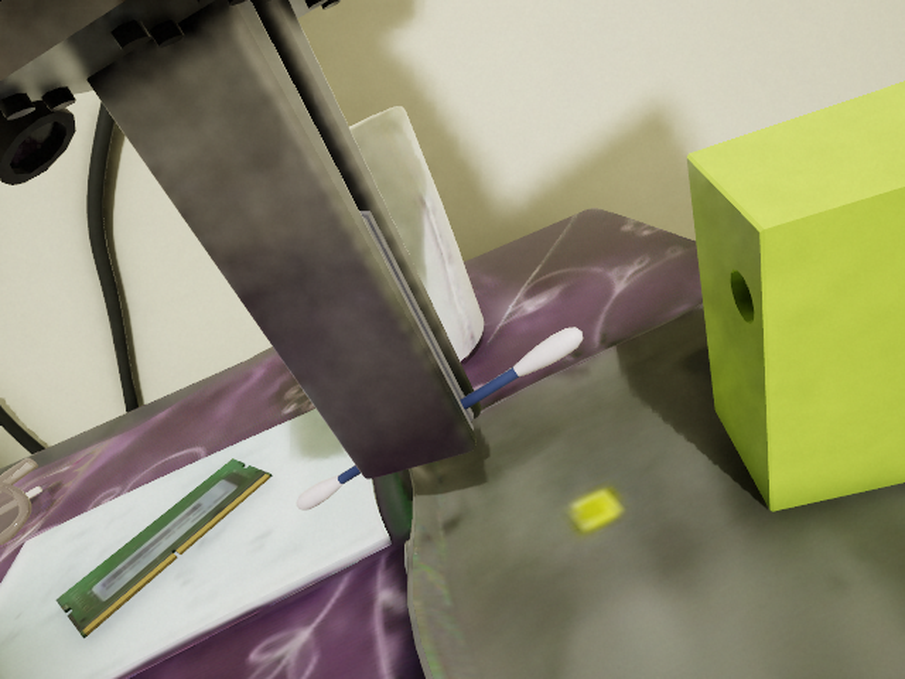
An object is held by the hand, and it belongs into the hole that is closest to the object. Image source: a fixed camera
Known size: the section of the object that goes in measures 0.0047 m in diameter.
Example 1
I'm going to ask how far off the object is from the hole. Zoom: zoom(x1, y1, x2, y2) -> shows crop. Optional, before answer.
zoom(300, 80, 800, 580)
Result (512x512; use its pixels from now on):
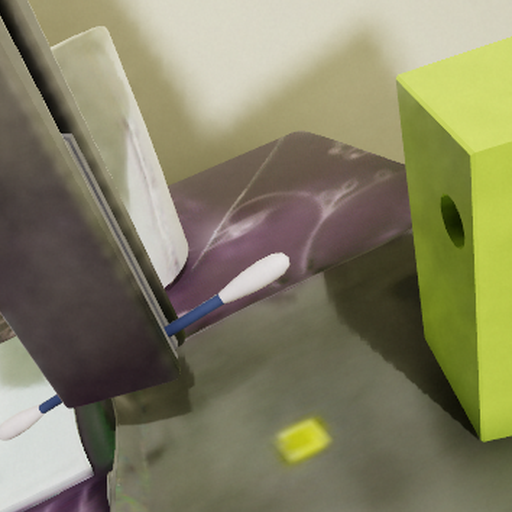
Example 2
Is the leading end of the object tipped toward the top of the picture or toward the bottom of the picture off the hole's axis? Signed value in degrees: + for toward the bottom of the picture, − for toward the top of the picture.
-15
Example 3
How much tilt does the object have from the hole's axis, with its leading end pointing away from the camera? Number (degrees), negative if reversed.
-14
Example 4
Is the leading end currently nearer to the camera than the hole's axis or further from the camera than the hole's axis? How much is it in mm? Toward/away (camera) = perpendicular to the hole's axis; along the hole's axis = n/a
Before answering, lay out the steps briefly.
Leading end at [288, 257], hole at [452, 221]
Gap along the axis ≈ 28.7 mm
Pushed straight in, it lands at [450, 210]
Its miss has a component of 1.6 px nearer to the camera
Scale that way ≈ 1.75 px/mm
Offset = 1.6 / 1.75 = 0.9 mm
Answer: 0.9 mm nearer
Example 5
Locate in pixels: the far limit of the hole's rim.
[443, 223]
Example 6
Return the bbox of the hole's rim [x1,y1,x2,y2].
[440, 193, 464, 248]
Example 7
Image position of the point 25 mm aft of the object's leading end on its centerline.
[182, 323]
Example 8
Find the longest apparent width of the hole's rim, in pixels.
58
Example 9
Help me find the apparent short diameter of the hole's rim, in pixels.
17
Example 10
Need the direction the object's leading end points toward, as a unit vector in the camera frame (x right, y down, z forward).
[0.76, -0.52, -0.39]
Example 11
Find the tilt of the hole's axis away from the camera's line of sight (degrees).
74
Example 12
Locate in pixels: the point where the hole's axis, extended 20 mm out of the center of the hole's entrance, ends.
[338, 254]
